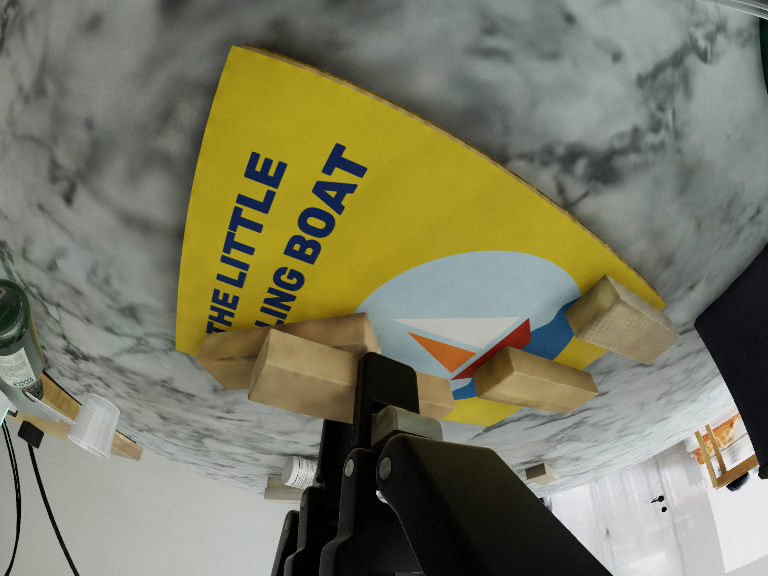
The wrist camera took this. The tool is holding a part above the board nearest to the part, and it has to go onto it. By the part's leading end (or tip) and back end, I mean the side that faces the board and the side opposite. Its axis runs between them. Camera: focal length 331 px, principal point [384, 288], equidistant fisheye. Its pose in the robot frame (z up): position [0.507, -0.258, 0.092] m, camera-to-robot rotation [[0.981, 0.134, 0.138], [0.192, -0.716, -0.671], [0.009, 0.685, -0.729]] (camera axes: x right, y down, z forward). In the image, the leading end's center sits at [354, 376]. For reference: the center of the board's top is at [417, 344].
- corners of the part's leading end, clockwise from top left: [270, 326], [448, 378], [415, 407], [252, 368]
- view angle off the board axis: 53°
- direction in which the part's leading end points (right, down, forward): [-0.11, -0.63, 0.77]
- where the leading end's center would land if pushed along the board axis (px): [356, 344]
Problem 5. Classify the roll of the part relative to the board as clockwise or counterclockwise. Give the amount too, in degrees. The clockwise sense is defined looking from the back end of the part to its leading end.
clockwise, 3°
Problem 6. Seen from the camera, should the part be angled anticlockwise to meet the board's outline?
Yes
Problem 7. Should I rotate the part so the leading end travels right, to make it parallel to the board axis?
yes
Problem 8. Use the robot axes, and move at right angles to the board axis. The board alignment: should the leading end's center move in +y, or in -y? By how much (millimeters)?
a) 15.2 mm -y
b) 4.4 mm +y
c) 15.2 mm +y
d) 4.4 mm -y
b
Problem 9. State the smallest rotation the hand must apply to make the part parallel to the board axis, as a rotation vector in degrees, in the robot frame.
[5, -5, 0]
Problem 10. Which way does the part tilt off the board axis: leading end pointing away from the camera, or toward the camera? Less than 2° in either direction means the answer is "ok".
away
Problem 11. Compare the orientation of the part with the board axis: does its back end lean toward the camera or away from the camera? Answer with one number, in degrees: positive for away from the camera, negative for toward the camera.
-4
